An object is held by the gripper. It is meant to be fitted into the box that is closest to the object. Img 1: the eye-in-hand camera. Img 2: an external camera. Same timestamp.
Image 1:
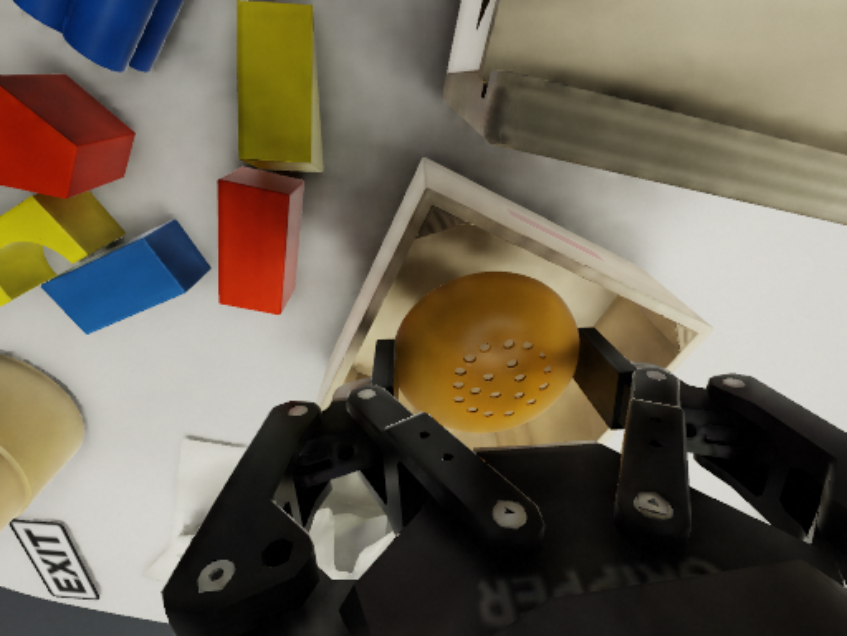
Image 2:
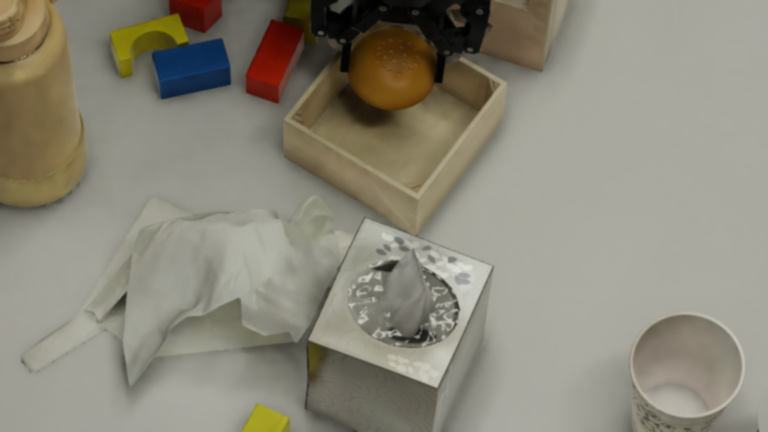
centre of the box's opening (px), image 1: (494, 388)
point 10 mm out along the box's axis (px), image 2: (396, 94)
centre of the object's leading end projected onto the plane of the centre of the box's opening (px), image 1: (481, 343)
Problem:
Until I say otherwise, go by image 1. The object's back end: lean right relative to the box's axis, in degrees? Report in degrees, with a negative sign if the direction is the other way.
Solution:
2
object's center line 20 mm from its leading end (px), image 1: (494, 387)
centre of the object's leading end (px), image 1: (484, 353)
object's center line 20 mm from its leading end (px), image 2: (393, 58)
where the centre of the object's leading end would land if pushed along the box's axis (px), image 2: (391, 75)
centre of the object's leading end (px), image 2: (391, 70)
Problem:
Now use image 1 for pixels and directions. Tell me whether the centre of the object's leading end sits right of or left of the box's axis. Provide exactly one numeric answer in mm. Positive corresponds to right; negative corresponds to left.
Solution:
-0.9
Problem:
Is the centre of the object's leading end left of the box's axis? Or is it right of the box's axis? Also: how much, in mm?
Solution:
left, 0.9 mm
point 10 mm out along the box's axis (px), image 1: (498, 403)
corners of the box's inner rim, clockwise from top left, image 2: (376, 13), (499, 84), (417, 192), (292, 117)
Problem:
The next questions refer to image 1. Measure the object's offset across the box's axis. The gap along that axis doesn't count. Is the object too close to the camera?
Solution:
Yes.
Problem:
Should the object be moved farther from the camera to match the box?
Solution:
Yes
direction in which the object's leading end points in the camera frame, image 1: [-0.06, -0.53, 0.84]
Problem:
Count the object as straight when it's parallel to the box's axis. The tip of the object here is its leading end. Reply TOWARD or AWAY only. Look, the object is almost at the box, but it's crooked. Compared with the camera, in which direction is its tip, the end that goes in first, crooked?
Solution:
TOWARD
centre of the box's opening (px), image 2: (396, 101)
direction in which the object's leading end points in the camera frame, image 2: [-0.06, 0.42, 0.90]
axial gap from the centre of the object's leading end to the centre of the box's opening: 7.5 mm
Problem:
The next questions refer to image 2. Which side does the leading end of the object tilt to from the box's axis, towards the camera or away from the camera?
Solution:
away
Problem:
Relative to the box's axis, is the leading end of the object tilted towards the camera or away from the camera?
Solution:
away
